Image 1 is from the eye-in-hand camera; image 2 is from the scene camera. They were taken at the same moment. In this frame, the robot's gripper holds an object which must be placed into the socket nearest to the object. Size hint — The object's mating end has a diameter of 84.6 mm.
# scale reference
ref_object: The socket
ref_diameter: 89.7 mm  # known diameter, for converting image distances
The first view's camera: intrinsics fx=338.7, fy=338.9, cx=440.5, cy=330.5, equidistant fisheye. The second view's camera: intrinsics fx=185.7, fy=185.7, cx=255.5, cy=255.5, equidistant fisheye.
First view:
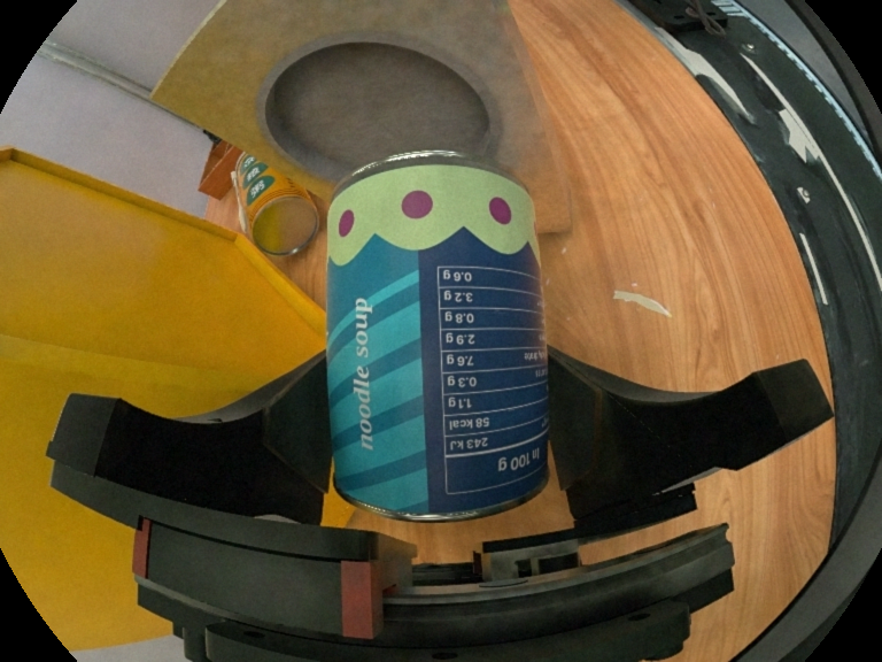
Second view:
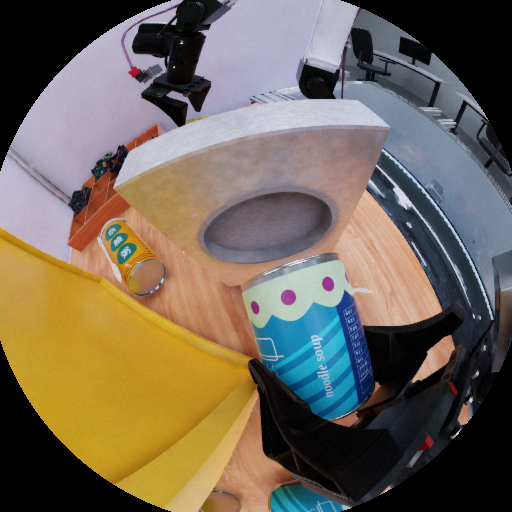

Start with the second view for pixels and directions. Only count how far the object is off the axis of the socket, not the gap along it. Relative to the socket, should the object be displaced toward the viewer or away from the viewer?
Toward the viewer
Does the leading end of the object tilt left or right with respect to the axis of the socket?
Left
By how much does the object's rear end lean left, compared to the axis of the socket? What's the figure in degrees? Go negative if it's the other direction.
-4.3
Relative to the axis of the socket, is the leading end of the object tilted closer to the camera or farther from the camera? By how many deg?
Closer, 7.3°
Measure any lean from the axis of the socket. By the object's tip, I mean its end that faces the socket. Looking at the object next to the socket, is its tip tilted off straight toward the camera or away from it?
Its tip is tilted off toward the camera.
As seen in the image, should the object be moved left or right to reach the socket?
Left
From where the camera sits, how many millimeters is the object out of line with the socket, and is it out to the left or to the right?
8 mm, to the right
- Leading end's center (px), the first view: [430, 204]
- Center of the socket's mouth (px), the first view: [374, 132]
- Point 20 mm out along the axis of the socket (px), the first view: [364, 172]
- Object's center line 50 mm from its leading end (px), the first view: [434, 321]
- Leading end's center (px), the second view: [289, 272]
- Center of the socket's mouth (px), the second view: [270, 236]
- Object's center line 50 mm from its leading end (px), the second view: [307, 330]
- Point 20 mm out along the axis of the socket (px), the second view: [276, 263]
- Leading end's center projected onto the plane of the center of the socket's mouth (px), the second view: [284, 251]
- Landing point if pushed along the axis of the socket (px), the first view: [435, 169]
